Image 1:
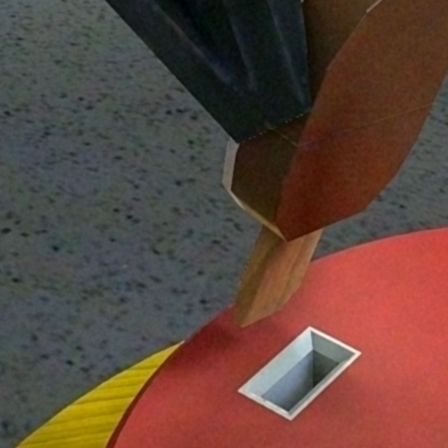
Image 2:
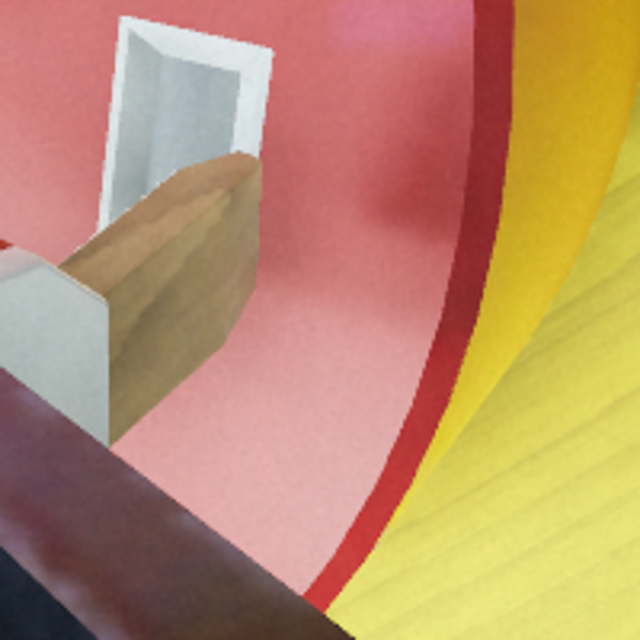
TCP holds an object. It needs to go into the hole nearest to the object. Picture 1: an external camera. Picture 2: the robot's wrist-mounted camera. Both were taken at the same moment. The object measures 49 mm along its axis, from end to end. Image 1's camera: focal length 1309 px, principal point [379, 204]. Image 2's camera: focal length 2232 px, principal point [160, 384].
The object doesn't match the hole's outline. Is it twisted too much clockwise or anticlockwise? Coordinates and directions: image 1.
clockwise
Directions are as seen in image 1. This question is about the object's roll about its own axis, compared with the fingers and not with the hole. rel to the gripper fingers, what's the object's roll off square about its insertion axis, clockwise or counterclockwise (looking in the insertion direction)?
clockwise
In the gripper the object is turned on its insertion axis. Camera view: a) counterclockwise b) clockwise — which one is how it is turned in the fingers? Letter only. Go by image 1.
b
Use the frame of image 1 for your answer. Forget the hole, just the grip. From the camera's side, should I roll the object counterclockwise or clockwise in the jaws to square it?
counterclockwise
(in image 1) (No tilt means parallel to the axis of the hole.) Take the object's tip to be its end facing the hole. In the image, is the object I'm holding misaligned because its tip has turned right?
No
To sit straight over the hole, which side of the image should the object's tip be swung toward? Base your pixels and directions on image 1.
Right
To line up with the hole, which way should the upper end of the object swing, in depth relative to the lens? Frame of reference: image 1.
Toward the lens
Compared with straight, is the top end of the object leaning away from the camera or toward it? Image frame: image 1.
Away
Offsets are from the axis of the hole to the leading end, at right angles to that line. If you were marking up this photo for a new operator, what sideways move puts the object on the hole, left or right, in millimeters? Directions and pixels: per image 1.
Right, 5.0 mm
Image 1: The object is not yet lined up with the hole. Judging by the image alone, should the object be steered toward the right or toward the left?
Toward the right
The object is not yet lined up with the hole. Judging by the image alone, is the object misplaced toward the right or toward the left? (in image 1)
Toward the left
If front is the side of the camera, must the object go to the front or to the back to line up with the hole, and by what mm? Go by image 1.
To the front, 3.2 mm.
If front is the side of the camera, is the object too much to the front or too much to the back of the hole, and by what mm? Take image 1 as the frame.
Too much to the back, 3.2 mm.
